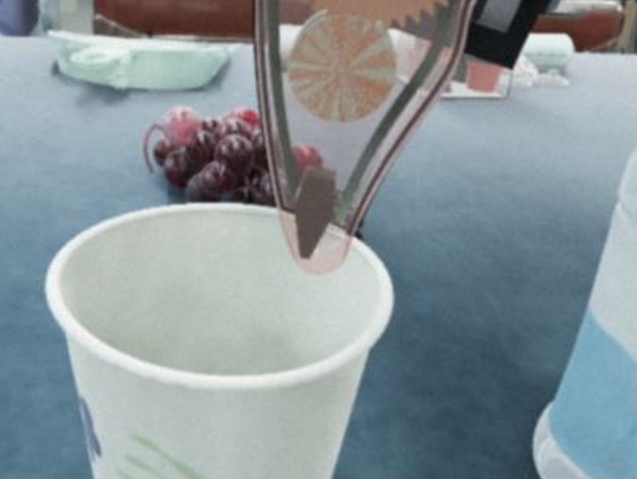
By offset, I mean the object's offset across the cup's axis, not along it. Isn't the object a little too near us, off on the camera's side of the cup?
Yes
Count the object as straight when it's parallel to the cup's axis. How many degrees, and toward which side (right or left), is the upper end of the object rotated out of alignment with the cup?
6° to the right
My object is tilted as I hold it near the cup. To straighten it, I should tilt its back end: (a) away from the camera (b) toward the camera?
a
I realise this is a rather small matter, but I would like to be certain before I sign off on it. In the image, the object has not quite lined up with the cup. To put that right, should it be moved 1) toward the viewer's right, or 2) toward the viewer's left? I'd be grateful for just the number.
2
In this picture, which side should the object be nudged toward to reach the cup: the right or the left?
It should be nudged toward the left.
